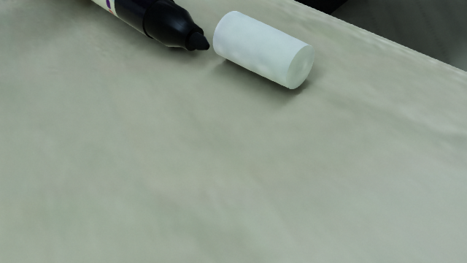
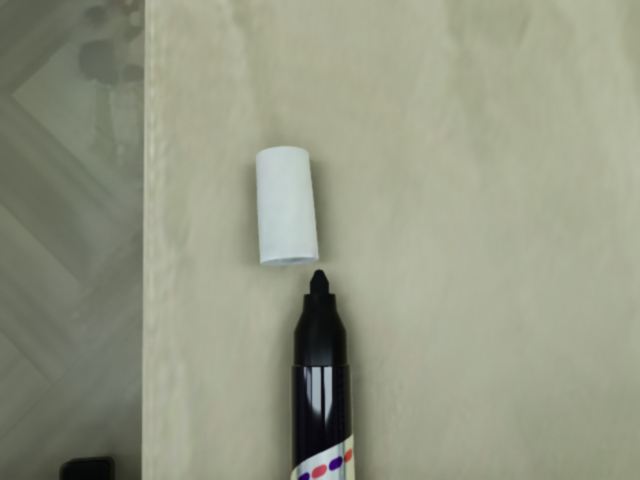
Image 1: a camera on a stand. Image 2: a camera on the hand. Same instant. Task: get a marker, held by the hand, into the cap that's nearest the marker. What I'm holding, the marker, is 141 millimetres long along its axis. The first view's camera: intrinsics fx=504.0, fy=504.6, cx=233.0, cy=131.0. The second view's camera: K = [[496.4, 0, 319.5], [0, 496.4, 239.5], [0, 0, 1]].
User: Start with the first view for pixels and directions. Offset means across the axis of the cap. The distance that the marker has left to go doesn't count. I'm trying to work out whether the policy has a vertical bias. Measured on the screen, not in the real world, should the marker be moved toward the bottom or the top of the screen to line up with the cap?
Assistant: Top
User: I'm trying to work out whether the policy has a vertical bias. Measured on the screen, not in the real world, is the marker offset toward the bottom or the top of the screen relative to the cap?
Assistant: Bottom
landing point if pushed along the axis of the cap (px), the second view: (318, 260)
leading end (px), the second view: (319, 269)
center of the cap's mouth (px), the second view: (289, 261)
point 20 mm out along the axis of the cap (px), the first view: (183, 12)
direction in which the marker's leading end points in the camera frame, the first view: [0.70, 0.50, -0.50]
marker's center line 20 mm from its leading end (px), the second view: (320, 350)
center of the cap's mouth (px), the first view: (228, 33)
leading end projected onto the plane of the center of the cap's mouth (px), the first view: (213, 50)
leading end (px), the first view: (208, 47)
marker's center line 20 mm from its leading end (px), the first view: (166, 22)
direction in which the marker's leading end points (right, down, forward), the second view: [-0.02, -0.98, 0.19]
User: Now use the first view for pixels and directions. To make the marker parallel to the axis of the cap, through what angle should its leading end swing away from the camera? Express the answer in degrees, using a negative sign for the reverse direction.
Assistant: 1
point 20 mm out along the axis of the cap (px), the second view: (295, 343)
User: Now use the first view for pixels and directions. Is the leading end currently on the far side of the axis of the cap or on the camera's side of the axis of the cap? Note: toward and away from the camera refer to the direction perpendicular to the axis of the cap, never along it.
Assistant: camera's side
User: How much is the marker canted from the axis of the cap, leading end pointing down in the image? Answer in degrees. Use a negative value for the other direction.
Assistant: 4
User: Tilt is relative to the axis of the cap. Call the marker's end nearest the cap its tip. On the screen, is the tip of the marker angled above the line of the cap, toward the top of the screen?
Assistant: No
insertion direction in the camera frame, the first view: [0.75, 0.45, -0.49]
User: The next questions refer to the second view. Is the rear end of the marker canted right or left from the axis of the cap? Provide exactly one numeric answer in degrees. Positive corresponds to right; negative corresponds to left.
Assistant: -4
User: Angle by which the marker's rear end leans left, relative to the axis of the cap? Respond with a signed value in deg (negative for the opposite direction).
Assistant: 4
